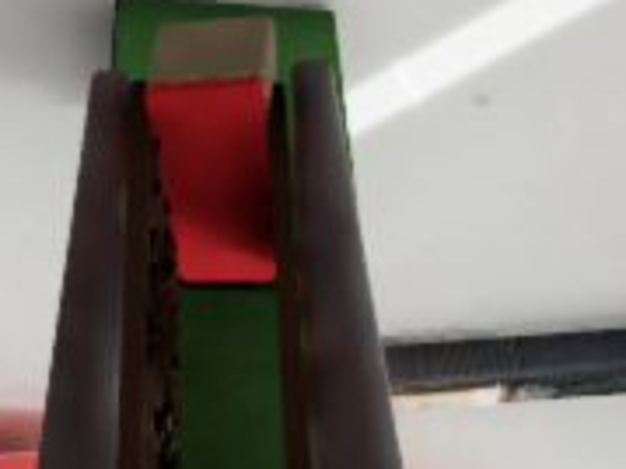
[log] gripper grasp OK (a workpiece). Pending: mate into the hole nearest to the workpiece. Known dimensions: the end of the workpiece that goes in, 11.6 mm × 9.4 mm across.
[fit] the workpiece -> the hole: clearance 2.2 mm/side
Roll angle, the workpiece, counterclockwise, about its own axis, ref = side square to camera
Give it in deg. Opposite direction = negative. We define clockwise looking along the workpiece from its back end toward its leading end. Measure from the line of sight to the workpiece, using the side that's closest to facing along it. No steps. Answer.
-13
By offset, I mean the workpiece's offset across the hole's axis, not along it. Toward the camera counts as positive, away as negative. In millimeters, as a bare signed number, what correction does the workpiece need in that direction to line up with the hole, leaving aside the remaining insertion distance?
-9
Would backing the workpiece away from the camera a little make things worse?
No
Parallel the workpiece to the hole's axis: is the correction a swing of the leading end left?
yes
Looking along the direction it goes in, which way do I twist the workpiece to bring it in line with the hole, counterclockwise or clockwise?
Twist it 9° counterclockwise.
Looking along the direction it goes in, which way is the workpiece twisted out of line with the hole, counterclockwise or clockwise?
It's twisted 9° clockwise out of line.
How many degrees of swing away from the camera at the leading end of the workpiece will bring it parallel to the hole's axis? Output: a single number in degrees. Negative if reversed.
-4
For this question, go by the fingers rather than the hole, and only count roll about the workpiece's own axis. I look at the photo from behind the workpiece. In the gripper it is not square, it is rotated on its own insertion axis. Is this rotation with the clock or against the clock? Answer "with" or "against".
with
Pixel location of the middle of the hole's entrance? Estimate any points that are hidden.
(216, 246)
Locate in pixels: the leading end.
(231, 251)
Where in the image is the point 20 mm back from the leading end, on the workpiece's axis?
(217, 141)
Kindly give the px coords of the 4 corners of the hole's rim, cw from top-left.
(154, 201), (274, 208), (280, 292), (154, 287)
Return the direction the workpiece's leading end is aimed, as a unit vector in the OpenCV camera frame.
[0.05, 0.57, 0.82]
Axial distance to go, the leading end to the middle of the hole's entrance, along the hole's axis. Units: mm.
11 mm
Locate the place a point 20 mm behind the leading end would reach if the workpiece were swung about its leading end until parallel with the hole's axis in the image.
(255, 138)
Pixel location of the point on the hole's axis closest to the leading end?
(226, 192)
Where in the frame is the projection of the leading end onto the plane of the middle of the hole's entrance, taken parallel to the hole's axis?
(220, 303)
